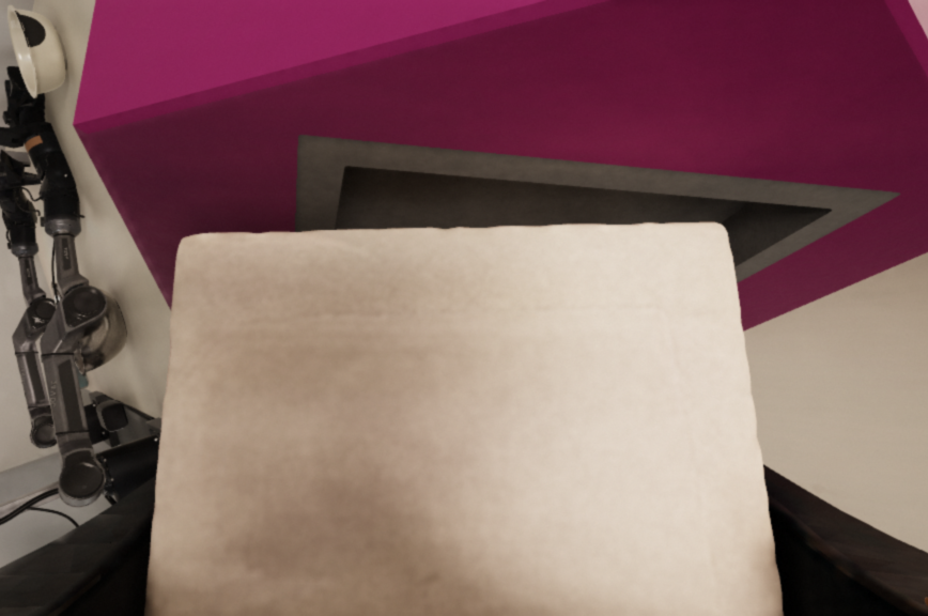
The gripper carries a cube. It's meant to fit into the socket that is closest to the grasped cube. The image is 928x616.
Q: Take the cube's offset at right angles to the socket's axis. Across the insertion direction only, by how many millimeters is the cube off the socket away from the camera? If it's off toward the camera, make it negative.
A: -4.3 mm
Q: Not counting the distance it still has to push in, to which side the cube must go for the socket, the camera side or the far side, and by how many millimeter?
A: To the far side, 4.3 mm.
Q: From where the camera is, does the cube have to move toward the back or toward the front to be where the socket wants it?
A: back
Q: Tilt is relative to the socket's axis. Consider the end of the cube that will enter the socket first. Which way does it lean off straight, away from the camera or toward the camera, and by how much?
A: Toward the camera, 4°
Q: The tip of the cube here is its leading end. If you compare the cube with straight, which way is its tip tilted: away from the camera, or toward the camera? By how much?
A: Toward the camera, 4 degrees
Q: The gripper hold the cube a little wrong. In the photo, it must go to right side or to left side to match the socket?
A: Right side
